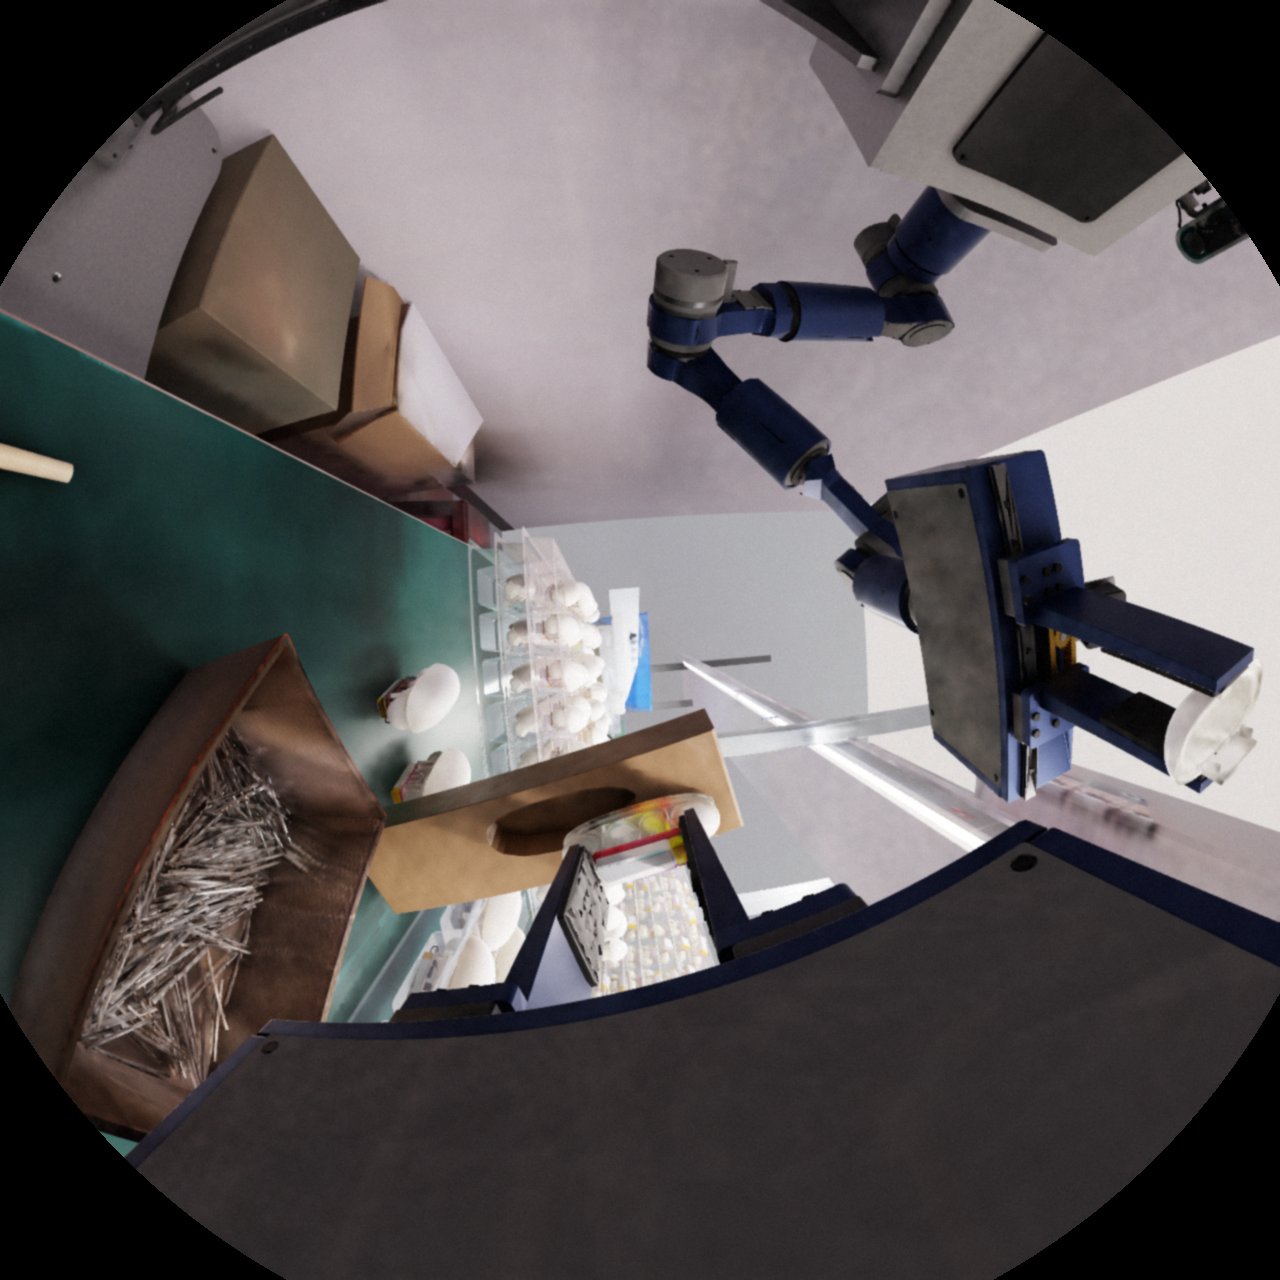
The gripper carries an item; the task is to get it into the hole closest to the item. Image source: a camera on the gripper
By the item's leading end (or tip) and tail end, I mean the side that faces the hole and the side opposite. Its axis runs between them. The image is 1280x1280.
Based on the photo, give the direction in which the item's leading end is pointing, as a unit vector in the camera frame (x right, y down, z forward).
[-0.07, -0.26, 0.96]
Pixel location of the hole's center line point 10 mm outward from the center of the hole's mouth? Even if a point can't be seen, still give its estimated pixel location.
(559, 839)
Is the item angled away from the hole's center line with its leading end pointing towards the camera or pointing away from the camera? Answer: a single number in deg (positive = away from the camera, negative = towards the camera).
-1
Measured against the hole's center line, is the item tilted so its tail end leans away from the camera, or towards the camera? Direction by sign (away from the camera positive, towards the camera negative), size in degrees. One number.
+1
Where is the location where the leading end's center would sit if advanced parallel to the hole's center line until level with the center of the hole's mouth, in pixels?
(638, 823)
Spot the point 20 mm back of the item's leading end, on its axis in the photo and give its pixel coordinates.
(642, 861)
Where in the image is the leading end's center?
(638, 827)
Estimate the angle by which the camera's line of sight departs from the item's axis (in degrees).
37 degrees
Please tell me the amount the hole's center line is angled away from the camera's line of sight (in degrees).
35 degrees
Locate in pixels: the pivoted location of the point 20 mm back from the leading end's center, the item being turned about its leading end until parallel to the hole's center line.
(642, 860)
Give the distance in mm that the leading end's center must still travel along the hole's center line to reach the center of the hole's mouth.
3.1 mm
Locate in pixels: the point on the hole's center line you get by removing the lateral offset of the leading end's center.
(560, 828)
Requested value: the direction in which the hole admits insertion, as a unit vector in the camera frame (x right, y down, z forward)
[-0.07, -0.24, 0.97]
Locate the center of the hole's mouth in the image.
(561, 823)
